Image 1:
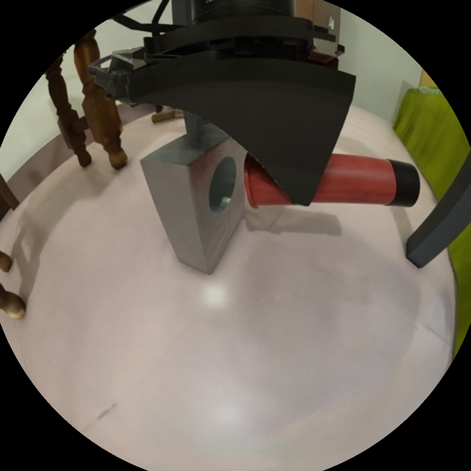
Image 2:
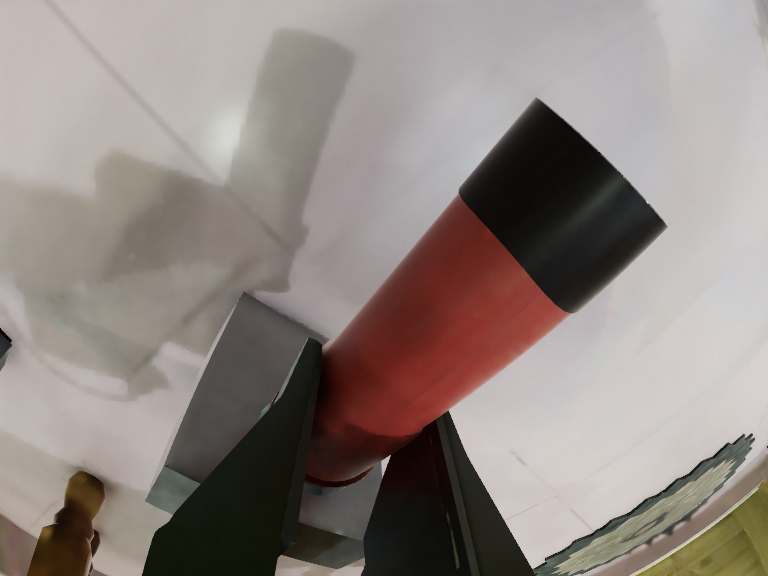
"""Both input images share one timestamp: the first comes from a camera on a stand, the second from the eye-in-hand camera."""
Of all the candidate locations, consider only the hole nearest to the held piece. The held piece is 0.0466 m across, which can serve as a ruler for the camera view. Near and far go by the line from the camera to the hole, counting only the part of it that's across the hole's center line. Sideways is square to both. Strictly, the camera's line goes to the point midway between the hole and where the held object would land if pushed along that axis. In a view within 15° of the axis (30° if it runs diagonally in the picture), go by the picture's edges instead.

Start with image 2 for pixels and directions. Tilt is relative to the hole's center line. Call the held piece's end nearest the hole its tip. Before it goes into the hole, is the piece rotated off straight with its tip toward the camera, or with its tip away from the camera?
It's rotated with its tip away from the camera.

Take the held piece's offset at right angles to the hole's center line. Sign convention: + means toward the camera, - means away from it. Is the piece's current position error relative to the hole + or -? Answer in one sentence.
The error is +.
